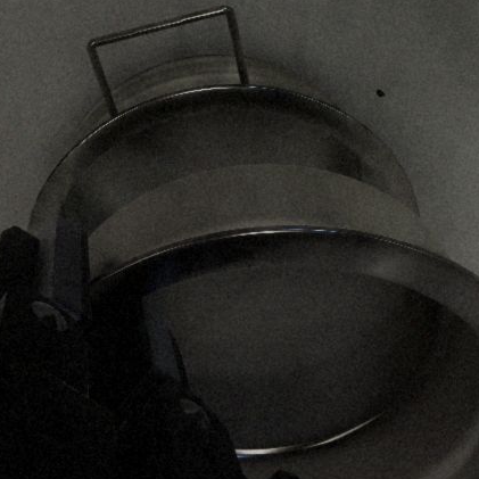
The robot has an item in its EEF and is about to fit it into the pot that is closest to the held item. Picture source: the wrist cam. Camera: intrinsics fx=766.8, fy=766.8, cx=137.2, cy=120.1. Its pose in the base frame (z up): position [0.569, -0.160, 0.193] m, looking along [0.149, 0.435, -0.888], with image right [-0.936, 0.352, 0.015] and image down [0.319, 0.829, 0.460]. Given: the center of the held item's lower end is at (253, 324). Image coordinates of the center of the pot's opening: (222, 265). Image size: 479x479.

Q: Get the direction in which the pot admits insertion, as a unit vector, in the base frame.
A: [0.00, 0.00, -1.00]
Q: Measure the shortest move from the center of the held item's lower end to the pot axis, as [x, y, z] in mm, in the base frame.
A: [4.8, 3.7, 0.0]
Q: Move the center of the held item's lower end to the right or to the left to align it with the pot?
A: left
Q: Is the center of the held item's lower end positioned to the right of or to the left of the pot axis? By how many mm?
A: right, 4.2 mm
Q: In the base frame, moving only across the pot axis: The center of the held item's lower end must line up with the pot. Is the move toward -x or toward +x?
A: +x
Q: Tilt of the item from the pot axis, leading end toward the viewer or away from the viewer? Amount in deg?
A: toward, 2°
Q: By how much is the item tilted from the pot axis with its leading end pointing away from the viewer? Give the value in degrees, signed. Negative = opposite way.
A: -2
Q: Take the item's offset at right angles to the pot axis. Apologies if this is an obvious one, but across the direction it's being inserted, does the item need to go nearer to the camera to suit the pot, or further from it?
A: further
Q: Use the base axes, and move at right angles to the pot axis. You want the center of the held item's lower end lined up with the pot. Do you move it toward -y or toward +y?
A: +y
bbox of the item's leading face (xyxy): [58, 159, 453, 451]
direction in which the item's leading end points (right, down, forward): [0.02, -0.50, 0.86]
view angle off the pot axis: 39°
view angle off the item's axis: 45°
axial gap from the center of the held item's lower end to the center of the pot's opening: 26.7 mm
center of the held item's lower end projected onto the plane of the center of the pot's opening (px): (236, 248)
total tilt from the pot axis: 3°
